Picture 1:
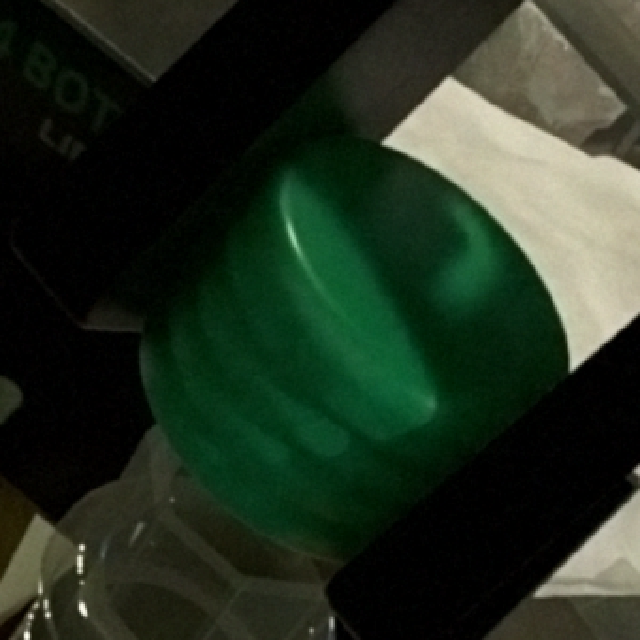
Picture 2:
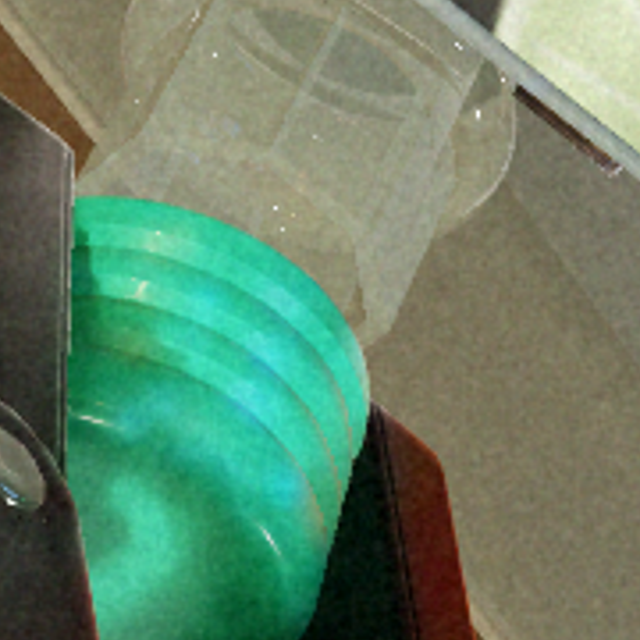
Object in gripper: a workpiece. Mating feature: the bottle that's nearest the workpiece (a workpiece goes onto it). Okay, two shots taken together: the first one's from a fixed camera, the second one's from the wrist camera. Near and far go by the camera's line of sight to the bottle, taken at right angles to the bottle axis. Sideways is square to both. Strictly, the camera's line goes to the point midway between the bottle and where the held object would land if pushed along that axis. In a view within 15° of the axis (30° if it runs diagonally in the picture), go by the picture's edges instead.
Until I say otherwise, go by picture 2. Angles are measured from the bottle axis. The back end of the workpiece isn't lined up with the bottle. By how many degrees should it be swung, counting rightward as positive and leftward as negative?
-7°
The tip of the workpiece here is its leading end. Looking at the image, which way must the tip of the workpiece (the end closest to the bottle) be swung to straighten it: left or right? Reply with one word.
right
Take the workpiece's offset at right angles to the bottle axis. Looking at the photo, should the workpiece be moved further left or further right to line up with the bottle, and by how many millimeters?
Further right, 1.6 mm
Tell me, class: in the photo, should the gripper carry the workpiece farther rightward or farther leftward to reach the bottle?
It should carry it farther rightward.
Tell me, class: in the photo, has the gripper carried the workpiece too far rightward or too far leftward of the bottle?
It has carried it too far leftward.
